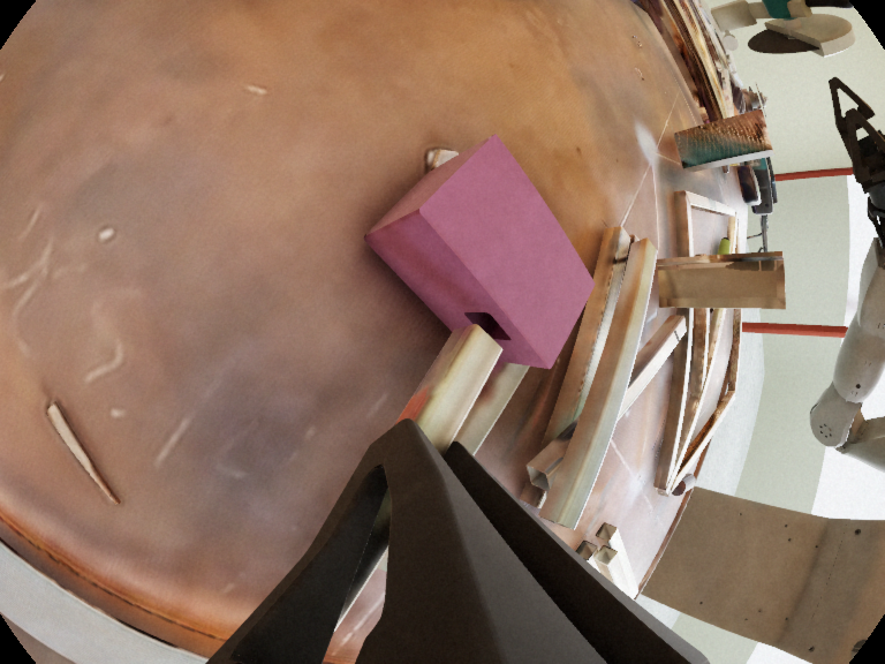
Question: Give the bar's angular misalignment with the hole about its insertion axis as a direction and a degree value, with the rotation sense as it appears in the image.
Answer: anticlockwise 7 deg
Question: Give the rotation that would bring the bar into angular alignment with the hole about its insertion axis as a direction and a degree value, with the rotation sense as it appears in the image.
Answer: clockwise 7 deg
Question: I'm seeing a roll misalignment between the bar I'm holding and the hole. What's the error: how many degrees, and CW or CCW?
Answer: 7° CCW
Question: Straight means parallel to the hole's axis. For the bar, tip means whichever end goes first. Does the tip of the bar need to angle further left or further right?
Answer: Further right
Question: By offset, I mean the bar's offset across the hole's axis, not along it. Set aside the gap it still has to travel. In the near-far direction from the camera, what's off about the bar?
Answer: It's too near the camera.
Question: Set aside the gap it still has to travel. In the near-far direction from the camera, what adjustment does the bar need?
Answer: Move it farther from the camera.
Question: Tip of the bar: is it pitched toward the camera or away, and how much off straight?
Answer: Away, 7°
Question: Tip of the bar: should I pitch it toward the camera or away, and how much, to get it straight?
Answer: Toward, 7°
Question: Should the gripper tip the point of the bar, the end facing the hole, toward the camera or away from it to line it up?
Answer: Toward the camera
